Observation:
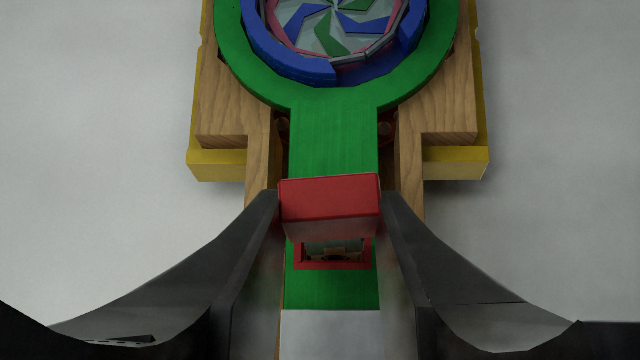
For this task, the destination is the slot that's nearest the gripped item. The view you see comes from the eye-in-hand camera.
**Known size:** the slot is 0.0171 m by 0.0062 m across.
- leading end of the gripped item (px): (335, 248)
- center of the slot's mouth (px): (332, 249)
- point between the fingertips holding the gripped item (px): (330, 184)
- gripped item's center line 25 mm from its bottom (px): (332, 227)
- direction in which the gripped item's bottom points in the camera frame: [0.05, 0.31, 0.95]
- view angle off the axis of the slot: 15°
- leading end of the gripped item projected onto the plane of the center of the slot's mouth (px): (335, 250)
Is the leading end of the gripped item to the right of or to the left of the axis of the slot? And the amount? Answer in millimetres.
1 mm right
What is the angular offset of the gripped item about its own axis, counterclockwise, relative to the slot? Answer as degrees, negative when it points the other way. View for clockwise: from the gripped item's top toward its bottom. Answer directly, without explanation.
5
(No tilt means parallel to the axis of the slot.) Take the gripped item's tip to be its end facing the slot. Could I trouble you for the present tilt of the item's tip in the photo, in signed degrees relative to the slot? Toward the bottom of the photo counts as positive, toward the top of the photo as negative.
-2°
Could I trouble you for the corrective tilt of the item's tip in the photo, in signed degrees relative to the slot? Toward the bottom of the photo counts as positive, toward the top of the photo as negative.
+2°
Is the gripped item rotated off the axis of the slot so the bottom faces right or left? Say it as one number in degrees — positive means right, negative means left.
-1
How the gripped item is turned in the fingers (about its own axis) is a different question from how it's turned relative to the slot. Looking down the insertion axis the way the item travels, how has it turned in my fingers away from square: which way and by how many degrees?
Counterclockwise, 5 degrees
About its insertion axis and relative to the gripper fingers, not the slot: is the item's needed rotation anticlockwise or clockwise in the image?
clockwise
